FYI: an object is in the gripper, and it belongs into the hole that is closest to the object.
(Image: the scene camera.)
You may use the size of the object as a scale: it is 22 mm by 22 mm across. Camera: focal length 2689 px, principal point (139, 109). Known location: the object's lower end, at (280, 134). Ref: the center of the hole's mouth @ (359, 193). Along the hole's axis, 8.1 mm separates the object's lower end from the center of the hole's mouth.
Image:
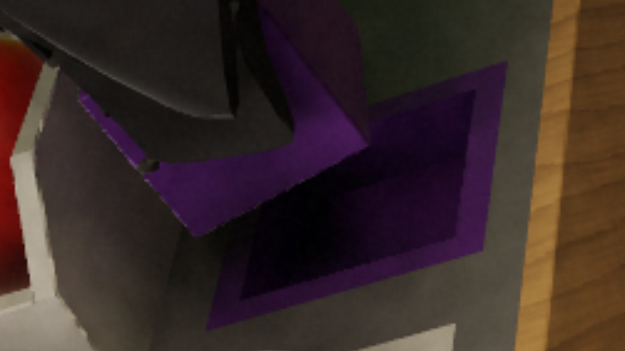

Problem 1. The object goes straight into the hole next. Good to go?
No. Swing the object's tail end 6° right, pivoting on its leading end. Turn it 11° clockwise, as seen from its tail end. Move the object 0.39 cm right and 0.57 cm towards the camera. Then guide it straight in.

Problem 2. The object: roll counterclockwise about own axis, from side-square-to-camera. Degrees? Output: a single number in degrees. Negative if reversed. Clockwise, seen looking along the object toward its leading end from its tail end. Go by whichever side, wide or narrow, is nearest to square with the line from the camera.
-20
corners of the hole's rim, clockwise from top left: (276, 150), (477, 88), (452, 241), (238, 301)
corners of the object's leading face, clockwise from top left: (194, 122), (361, 30), (373, 147), (196, 242)
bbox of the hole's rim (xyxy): [238, 88, 477, 301]
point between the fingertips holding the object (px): (191, 73)
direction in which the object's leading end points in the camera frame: [0.57, 0.68, 0.46]
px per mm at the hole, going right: 9.4
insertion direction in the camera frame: [0.48, 0.74, 0.47]
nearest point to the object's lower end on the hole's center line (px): (325, 138)
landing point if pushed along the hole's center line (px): (314, 189)
